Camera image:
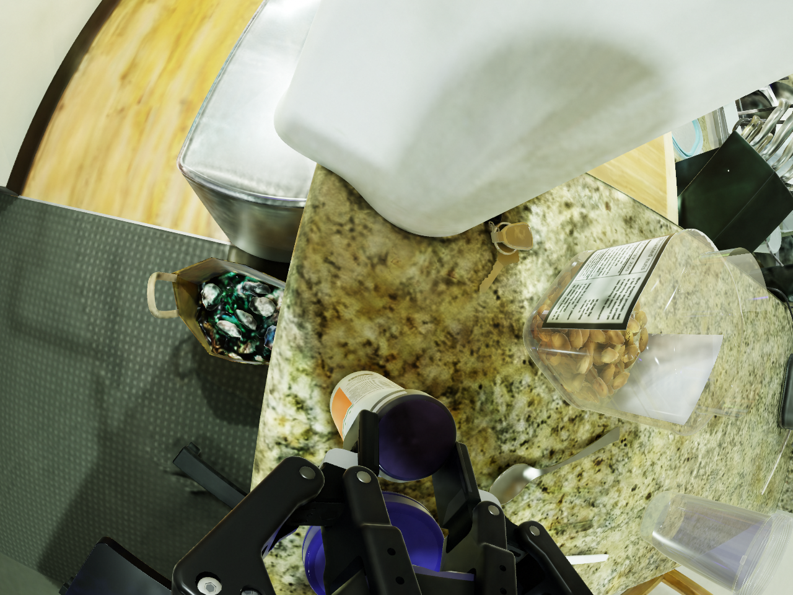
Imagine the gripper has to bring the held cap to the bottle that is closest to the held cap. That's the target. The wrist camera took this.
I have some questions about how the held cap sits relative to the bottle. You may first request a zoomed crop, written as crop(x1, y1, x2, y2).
crop(330, 320, 520, 510)
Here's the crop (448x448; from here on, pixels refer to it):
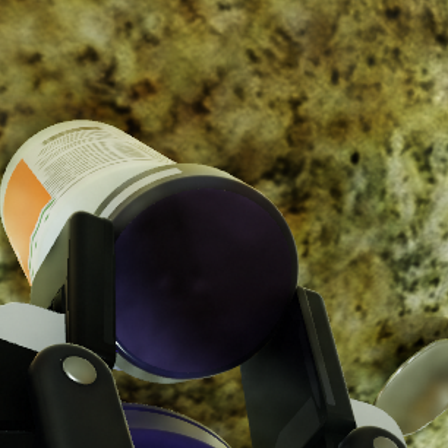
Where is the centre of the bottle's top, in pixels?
(177, 304)
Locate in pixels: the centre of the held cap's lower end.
(177, 261)
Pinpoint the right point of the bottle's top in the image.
(259, 295)
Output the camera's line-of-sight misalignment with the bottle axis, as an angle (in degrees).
25.9
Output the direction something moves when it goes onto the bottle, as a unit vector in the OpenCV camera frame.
[-0.27, 0.05, 0.96]
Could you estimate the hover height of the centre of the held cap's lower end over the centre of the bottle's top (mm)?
5.7
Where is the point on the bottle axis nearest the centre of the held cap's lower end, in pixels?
(185, 313)
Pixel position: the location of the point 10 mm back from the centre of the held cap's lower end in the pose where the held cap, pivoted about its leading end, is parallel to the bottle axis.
(194, 275)
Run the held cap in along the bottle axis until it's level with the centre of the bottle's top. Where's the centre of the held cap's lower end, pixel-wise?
(169, 253)
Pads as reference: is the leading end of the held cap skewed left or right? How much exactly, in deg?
1.2° left
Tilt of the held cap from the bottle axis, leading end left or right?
Right
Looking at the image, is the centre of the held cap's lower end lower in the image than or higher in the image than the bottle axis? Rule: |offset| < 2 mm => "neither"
Higher
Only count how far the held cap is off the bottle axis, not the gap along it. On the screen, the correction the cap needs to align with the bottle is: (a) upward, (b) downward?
(b) downward
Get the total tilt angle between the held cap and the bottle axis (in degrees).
1.6
